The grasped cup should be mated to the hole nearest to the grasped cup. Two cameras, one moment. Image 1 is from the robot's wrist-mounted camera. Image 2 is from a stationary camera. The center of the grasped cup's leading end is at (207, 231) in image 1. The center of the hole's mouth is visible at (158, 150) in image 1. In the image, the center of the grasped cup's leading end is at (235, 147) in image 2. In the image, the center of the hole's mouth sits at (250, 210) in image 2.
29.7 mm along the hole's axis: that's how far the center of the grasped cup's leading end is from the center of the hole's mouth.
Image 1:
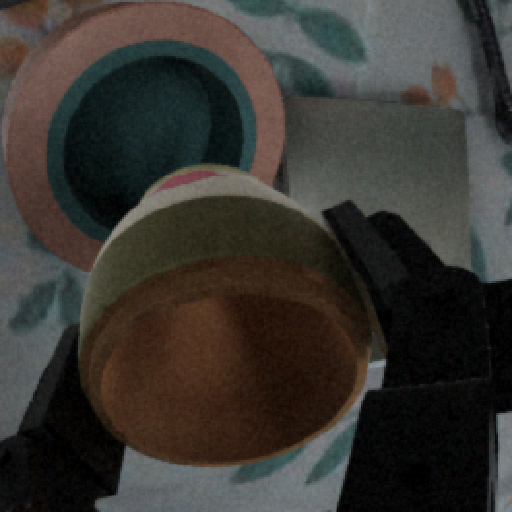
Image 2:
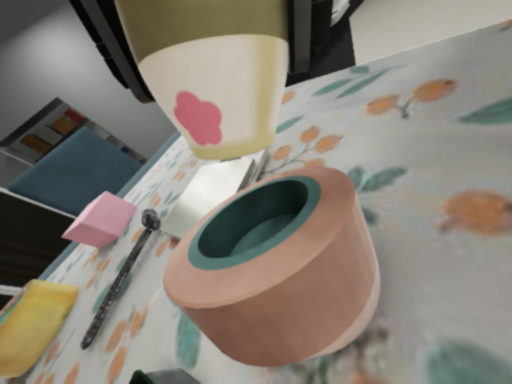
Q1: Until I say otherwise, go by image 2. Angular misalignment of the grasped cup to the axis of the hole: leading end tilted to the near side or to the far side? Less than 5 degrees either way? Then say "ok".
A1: Far side
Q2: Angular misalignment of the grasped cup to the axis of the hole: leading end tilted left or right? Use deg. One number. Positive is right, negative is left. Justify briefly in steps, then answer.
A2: Leading end at (235, 147)
50 mm back along its center line: (206, 10)
If it were straight, that would be at (175, 36)
The difference has a component of 35.6 px right
At about 2.55 px/mm, that's 35.6 / 2.55 = 14.0 mm
Its tail end leans asin(14.0 / 50) = 16° that way, so its leading end points left
=> -16
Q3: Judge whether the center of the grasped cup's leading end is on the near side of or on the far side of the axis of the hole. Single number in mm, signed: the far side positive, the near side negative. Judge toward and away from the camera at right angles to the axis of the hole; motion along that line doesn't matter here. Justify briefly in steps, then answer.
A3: Image 2: leading end at (235, 147), hole at (250, 210)
Image 1: leading end at (207, 231), hole at (158, 150)
Let g be the gap along the axis, d the offset away from image 2's camera, and s the offset to the right in image 2
s ≈ 8.8 mm
In image 2 it looks 31.6 mm out along the axis: 0.93 g + 0.38 d - 0.02 s = 31.6
In image 1 it looks 23.7 mm out along the axis: 0.44 g + 0.9 d + 0.05 s = 23.7
Solving: g = 29.5 mm, d = 11.4 mm
=> 11.4
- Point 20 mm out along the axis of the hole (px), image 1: (183, 171)
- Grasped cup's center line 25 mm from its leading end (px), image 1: (215, 289)
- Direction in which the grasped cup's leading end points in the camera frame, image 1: [-0.07, -0.65, 0.75]
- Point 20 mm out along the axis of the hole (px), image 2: (230, 175)
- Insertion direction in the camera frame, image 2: [0.46, 0.84, 0.30]
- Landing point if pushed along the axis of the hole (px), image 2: (261, 195)
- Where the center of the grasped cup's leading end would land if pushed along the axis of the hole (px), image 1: (167, 191)
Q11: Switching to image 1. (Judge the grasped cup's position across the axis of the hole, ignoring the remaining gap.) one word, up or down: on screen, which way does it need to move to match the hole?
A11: up
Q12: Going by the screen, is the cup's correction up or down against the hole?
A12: The correction is up on the screen.
